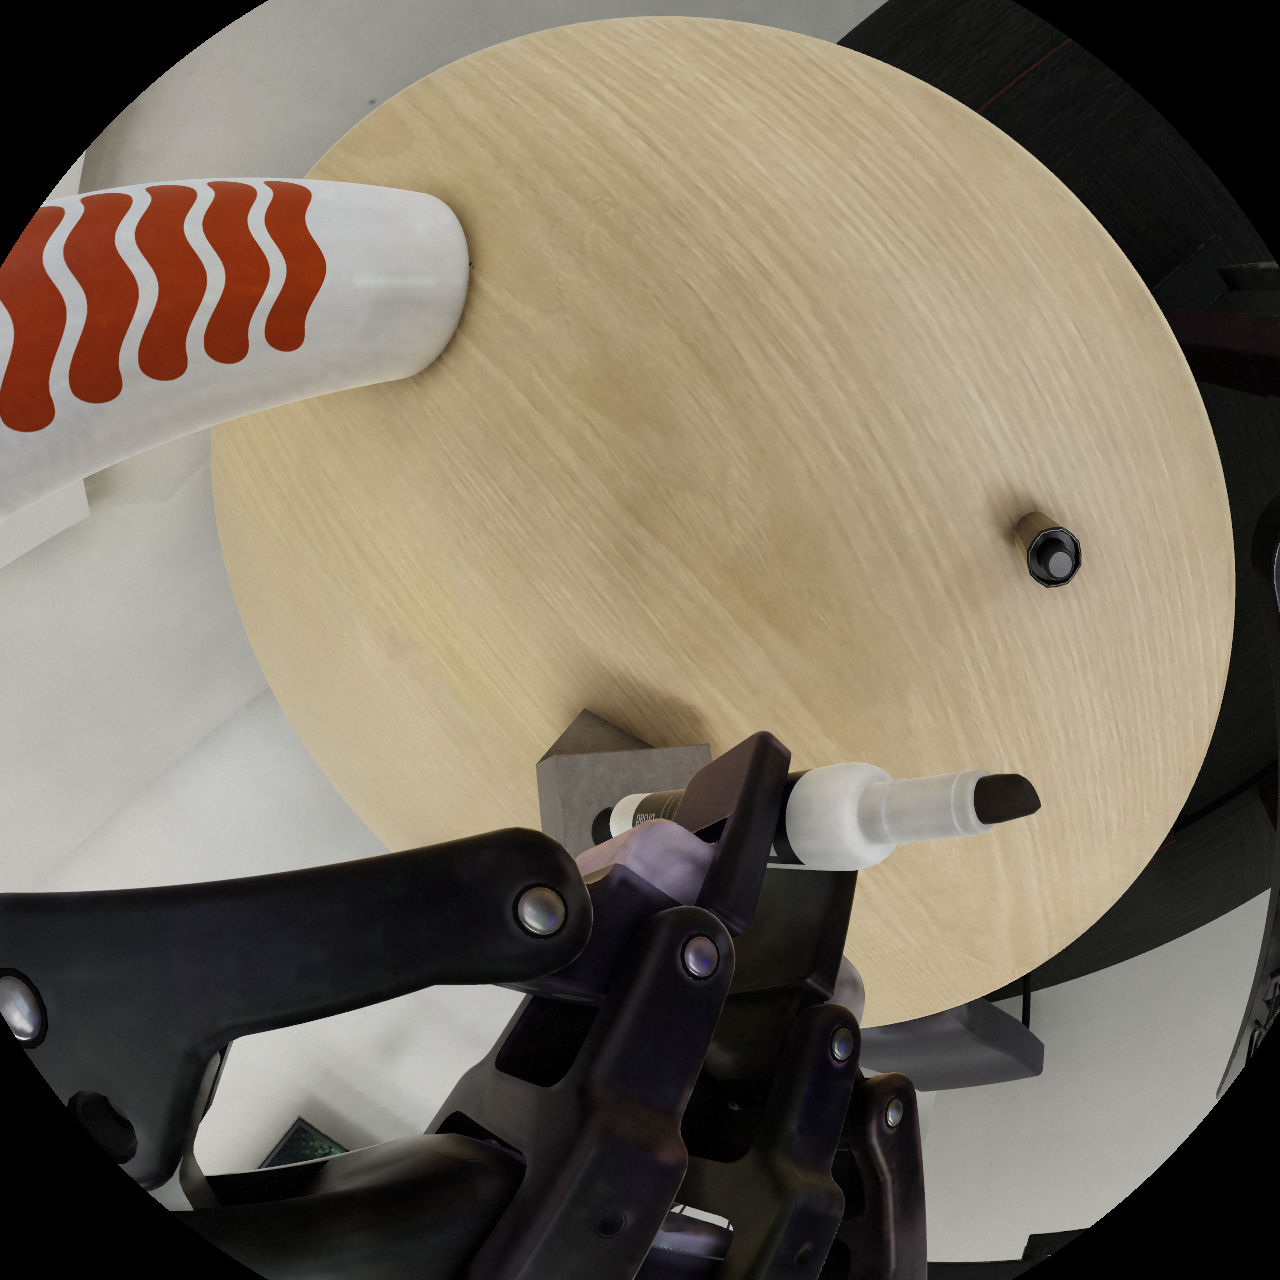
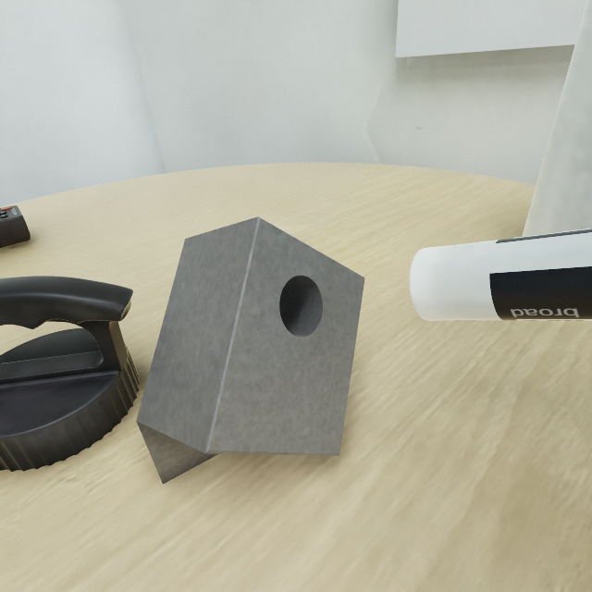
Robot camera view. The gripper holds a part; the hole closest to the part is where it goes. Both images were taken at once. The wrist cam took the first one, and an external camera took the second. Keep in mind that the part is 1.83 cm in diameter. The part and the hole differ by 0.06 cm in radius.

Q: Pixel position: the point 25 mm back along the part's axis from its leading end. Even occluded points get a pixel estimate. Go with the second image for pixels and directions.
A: [541, 277]
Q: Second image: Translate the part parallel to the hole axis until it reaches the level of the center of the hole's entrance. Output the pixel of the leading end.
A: [313, 292]
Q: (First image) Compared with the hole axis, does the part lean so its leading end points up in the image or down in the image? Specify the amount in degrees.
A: 0°
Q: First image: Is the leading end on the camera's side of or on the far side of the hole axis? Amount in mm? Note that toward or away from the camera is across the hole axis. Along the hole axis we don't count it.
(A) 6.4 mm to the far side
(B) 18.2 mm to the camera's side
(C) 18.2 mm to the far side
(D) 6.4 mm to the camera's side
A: D
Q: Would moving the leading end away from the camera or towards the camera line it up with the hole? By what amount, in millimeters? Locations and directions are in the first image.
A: away, 6.4 mm
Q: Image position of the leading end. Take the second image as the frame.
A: [426, 284]
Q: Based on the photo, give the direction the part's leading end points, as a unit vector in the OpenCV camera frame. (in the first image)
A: [-0.37, 0.32, 0.87]
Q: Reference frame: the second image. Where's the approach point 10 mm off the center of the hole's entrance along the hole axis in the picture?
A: [326, 305]
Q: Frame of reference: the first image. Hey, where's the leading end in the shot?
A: [638, 824]
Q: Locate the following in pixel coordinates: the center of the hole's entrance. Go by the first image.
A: [616, 831]
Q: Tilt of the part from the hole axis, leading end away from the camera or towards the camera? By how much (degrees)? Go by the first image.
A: 0°
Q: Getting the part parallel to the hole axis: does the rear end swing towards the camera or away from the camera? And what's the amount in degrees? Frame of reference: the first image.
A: 0°
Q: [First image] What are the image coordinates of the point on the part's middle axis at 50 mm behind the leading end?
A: [726, 823]
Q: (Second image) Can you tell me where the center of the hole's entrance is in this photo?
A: [302, 306]
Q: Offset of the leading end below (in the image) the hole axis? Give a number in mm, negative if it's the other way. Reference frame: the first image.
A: -2.8
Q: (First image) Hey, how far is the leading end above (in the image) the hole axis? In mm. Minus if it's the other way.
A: 2.8
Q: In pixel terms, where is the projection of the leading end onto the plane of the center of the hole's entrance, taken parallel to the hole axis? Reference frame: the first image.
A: [600, 822]
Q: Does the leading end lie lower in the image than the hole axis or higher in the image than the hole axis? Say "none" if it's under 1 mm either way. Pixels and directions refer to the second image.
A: higher
